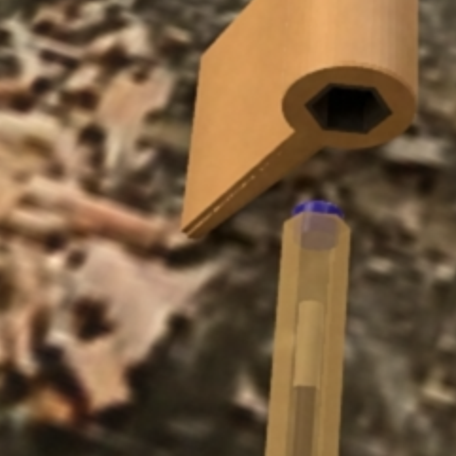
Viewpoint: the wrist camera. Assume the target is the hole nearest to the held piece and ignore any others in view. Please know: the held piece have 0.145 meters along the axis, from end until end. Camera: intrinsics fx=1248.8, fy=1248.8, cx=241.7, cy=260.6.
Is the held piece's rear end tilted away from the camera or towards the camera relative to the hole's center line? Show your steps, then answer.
If it were straight, the held piece would be seen about 57° from end-on
It's seen about 63° from end-on
Its rear end leans 63 - 57 = 6° away from the camera, so its leading end points towards the camera
=> Away

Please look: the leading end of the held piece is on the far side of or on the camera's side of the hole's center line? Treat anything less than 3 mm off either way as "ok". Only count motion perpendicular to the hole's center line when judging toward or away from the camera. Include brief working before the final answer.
Leading end at (318, 210), hole at (348, 109)
Gap along the axis ≈ 18.5 mm
Pushed straight in, it lands at (324, 86)
Its miss has a component of 21.9 px towards the camera
Scale that way ≈ 4.96 px/mm
Offset = 21.9 / 4.96 = 4.4 mm
=> Camera's side
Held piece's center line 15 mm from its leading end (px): (310, 329)
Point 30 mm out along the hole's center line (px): (339, 316)
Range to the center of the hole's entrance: 16.1 cm
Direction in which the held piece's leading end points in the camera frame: [0.09, -0.91, 0.41]
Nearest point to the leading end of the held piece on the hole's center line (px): (343, 231)
